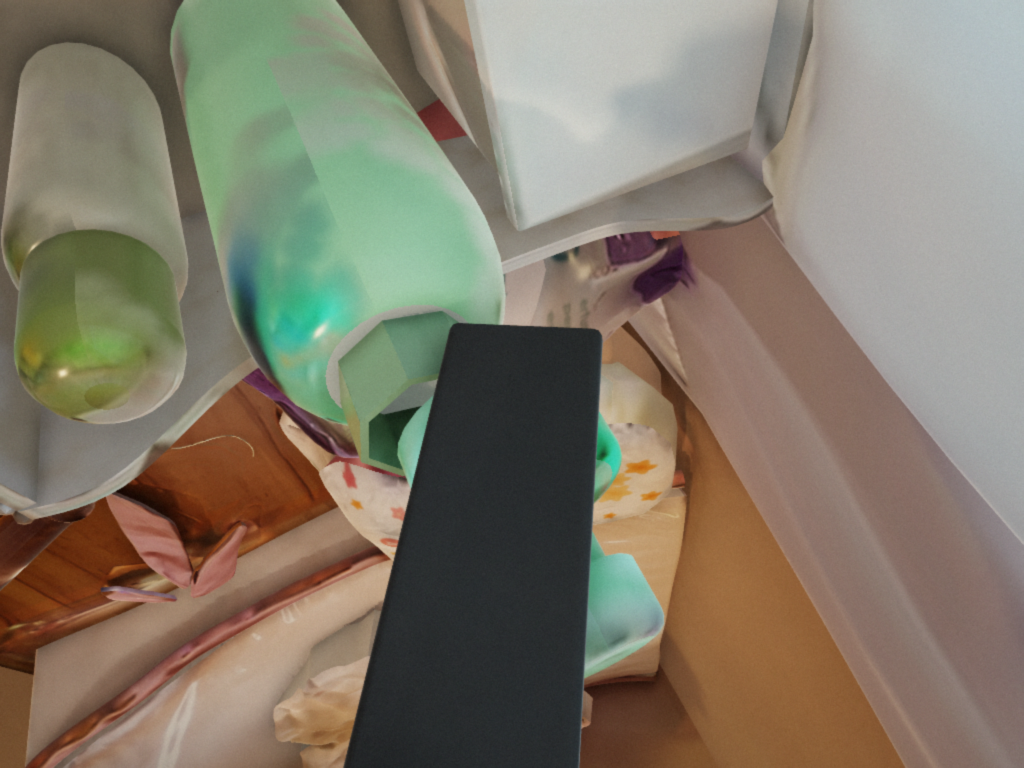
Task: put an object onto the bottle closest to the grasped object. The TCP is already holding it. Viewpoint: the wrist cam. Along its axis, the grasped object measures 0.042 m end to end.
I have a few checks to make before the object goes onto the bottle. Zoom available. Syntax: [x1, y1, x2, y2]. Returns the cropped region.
[270, 268, 770, 768]
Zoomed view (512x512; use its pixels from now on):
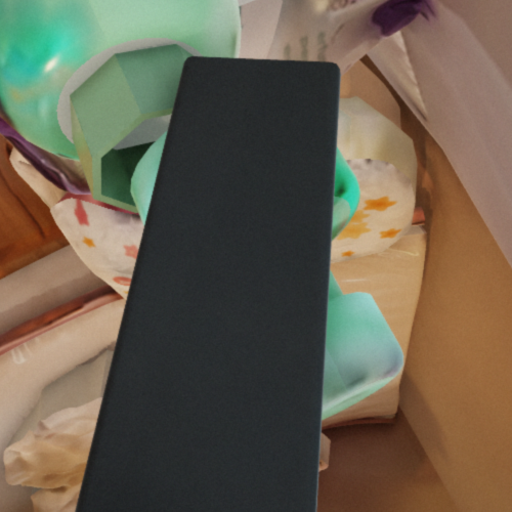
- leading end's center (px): (225, 156)
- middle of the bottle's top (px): (169, 160)
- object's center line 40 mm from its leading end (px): (340, 386)
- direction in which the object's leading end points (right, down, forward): [-0.41, -0.75, 0.51]
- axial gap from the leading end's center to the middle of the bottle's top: 3.8 mm
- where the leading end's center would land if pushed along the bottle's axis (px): (216, 140)
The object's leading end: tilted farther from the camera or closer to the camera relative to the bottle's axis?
closer
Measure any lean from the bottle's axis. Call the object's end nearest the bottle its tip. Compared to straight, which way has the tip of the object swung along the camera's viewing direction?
Toward the camera
